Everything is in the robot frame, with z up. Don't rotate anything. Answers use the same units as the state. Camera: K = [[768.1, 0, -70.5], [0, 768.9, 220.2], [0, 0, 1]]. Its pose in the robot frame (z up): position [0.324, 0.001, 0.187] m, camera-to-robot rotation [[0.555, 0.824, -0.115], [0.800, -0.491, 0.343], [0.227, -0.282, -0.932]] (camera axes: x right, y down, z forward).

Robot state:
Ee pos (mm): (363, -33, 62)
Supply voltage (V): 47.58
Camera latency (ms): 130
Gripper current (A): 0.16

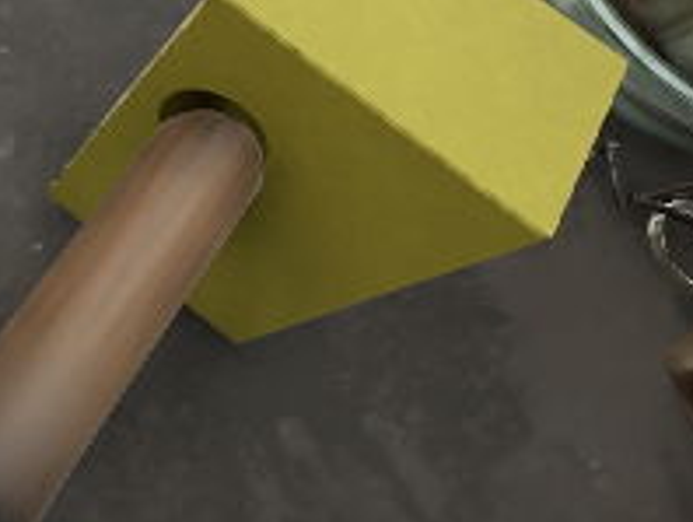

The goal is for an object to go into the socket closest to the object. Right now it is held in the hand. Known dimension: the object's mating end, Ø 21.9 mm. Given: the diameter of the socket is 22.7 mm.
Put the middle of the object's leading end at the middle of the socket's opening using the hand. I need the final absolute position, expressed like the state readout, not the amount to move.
(361, -32, 61)
